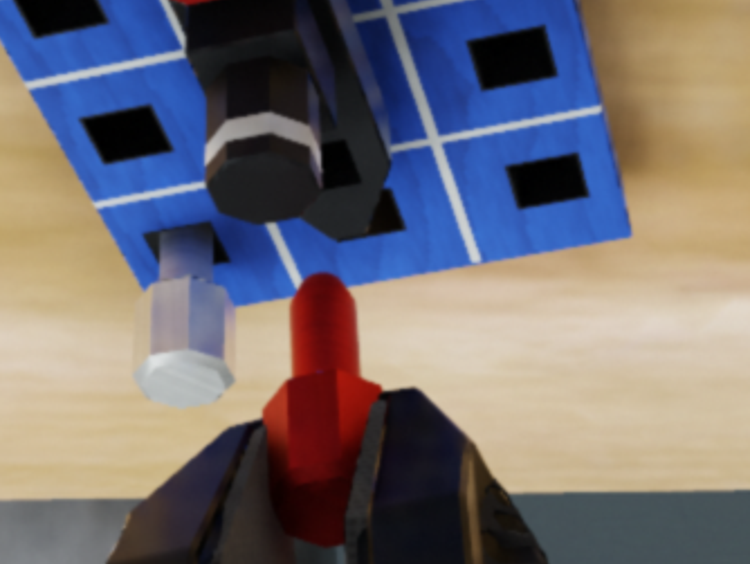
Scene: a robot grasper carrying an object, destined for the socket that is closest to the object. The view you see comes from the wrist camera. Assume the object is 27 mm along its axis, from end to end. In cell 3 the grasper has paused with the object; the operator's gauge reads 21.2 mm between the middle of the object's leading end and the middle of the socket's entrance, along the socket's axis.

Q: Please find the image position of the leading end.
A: [321, 285]
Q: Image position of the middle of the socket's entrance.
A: [319, 167]
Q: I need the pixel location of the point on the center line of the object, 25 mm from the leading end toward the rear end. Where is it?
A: [331, 494]
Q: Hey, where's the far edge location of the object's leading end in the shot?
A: [322, 304]
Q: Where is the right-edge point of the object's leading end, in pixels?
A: [348, 284]
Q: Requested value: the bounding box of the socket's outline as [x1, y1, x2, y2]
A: [274, 138, 362, 196]
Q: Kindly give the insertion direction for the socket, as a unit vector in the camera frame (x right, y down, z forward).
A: [-0.01, -0.74, 0.67]
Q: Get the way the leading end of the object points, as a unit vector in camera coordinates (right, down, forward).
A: [-0.01, -0.63, 0.78]
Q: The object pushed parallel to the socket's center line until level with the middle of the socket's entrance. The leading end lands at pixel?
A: [315, 119]
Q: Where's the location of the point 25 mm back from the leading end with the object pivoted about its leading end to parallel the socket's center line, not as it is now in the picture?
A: [330, 518]
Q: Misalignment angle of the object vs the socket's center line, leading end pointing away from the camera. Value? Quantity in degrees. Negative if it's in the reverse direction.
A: 8.6
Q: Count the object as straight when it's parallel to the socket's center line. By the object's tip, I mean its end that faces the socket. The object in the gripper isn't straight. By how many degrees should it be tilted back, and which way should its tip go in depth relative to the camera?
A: 8.6°, tip toward the camera
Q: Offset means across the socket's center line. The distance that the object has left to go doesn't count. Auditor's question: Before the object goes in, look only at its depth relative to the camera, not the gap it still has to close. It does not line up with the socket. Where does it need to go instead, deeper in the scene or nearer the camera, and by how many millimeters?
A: Deeper in the scene, 8 mm
